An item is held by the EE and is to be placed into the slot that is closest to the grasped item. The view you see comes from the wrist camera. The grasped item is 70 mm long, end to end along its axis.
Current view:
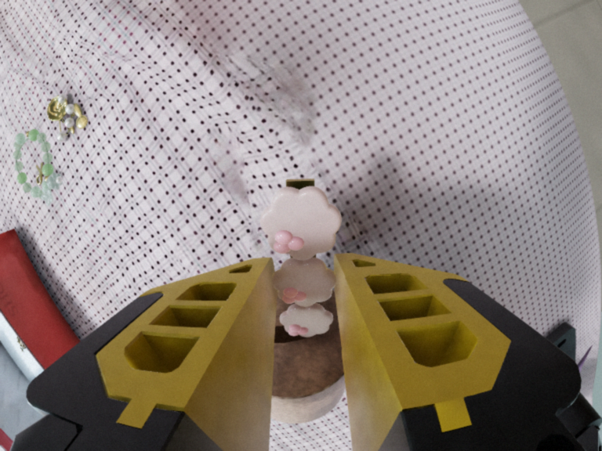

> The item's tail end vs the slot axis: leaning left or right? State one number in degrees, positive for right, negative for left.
0
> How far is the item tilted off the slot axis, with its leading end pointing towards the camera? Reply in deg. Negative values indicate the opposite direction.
0
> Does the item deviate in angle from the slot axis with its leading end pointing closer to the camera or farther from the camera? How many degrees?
0 degrees
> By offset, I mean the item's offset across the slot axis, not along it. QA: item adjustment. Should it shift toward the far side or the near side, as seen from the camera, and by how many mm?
Far side, 4 mm
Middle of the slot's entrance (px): (288,331)
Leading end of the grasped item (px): (307,335)
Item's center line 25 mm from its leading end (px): (305,300)
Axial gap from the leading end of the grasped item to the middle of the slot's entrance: 3 mm
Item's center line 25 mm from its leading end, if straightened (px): (305,299)
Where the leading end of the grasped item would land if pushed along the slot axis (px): (307,338)
